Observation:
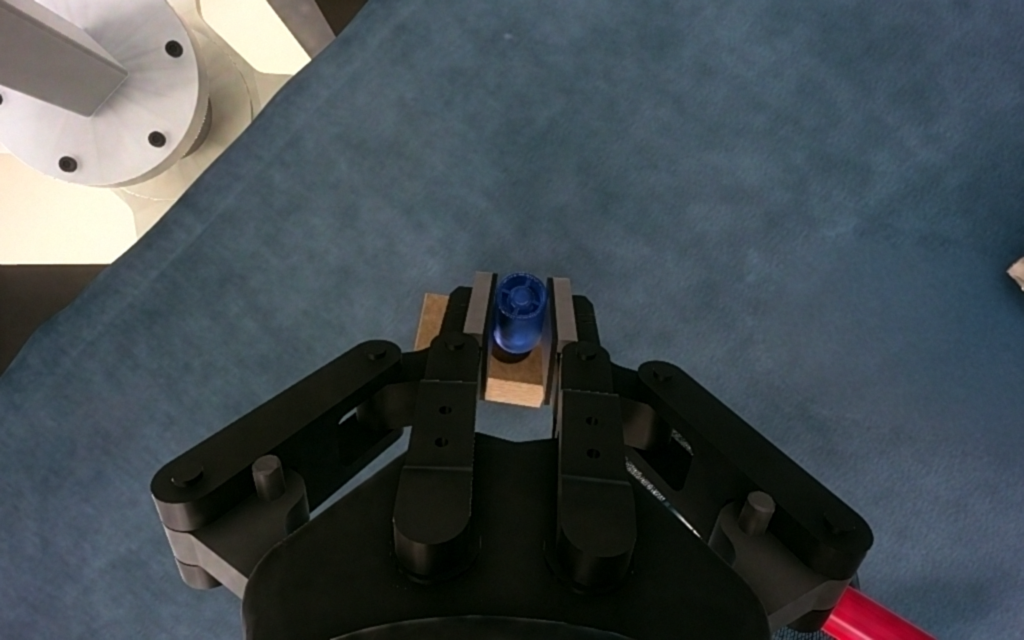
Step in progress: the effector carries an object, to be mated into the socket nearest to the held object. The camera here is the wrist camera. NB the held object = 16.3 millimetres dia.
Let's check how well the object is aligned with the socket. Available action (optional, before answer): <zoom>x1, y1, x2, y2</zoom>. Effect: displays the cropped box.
<zoom>430, 300, 560, 430</zoom>
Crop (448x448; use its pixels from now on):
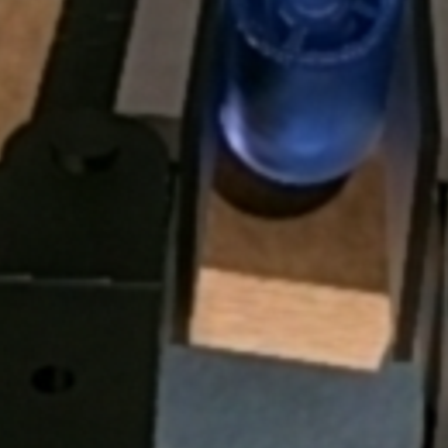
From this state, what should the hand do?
Swing the object's back end 2.2° toward the viewer, pivoting on its leading end. Move the object 2.2 mm to the left and 1.5 mm away from the viewer. Then guide it straight in.
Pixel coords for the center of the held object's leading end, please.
[303, 105]
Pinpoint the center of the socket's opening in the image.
[276, 140]
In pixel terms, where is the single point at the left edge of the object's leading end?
[221, 96]
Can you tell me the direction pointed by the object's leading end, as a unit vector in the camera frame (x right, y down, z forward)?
[-0.03, 0.36, 0.93]
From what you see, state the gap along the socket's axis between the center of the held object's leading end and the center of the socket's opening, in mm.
17.3 mm
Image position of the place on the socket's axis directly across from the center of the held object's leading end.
[282, 89]
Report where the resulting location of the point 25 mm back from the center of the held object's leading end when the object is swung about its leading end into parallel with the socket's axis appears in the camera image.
[315, 17]
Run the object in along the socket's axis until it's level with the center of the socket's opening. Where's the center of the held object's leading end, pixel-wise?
[296, 156]
